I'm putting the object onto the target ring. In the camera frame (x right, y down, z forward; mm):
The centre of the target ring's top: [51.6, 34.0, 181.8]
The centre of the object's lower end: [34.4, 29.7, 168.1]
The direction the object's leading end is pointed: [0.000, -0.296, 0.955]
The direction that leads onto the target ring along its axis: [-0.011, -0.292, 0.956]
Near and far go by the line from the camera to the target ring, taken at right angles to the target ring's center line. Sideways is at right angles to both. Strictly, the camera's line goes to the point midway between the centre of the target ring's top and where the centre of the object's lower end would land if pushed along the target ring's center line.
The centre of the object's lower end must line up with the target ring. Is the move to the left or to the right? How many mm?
Right, 11.2 mm
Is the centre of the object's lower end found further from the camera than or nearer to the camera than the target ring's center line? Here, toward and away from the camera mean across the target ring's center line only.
Nearer
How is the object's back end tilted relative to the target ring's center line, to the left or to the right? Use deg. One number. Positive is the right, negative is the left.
-1
